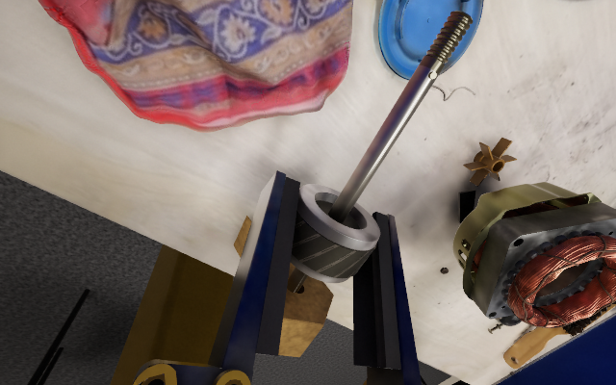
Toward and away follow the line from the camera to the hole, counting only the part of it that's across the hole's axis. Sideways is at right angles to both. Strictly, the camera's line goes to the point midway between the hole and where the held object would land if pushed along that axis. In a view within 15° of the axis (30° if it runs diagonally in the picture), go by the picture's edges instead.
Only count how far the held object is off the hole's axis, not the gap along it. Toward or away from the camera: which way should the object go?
Away from the camera
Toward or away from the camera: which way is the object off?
Toward the camera
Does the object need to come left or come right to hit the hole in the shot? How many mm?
Right, 3 mm
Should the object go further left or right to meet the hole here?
right
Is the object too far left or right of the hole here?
left
